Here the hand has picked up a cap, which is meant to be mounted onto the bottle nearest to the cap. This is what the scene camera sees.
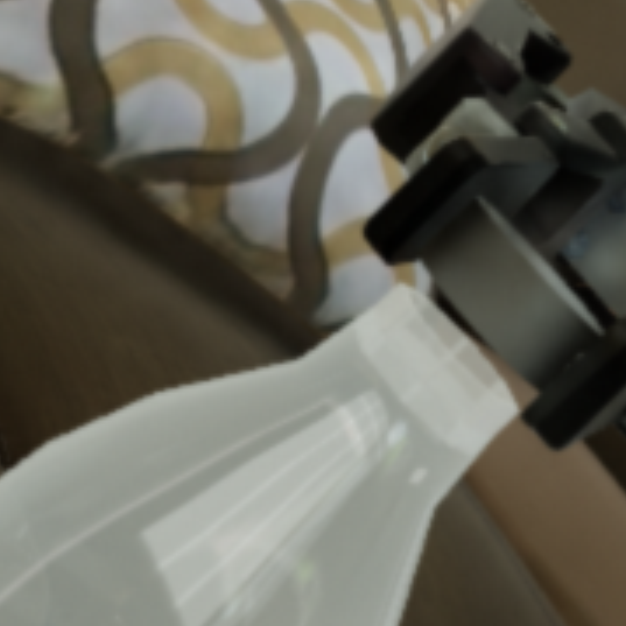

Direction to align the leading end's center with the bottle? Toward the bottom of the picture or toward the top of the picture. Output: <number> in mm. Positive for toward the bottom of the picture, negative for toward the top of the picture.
0
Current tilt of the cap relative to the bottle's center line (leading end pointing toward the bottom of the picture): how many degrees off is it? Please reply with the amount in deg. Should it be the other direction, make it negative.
0
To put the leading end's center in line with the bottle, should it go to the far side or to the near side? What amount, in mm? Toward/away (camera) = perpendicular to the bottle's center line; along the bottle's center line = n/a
Unclear from this view: somewhere between 27 mm to the near side and 12 mm to the near side. A closer look or another angle would help.
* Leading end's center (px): (483, 322)
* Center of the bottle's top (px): (459, 346)
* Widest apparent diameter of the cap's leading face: 194 px
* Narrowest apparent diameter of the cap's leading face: 22 px
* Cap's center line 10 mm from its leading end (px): (533, 276)
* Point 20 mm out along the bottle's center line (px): (565, 248)
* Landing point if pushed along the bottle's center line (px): (469, 334)
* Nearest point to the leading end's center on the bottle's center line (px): (474, 332)
